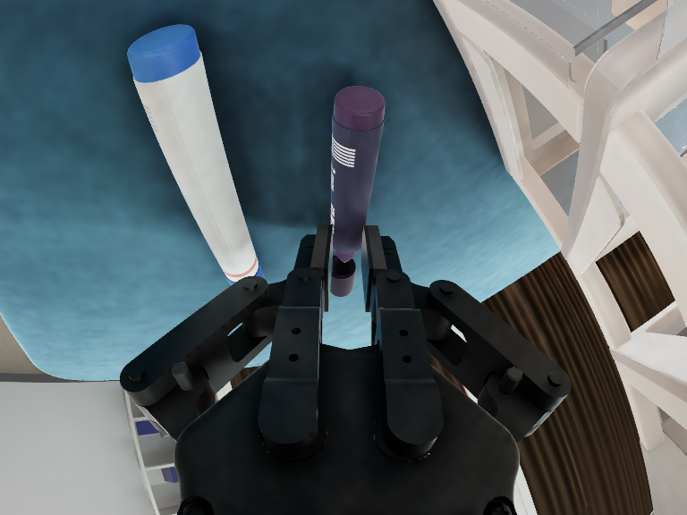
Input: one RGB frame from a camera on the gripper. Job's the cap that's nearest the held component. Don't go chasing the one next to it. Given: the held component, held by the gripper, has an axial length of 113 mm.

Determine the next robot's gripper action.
It's lined up and straight, so guide it straight in.
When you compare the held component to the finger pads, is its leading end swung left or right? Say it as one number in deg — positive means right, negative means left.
-1
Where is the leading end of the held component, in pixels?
[344, 261]
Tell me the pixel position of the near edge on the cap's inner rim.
[341, 275]
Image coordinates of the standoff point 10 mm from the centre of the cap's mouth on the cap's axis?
[341, 258]
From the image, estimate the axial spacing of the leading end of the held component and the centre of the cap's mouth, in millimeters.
8 mm
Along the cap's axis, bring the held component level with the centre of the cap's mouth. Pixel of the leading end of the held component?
[344, 267]
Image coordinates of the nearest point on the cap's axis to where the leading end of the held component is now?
[341, 260]
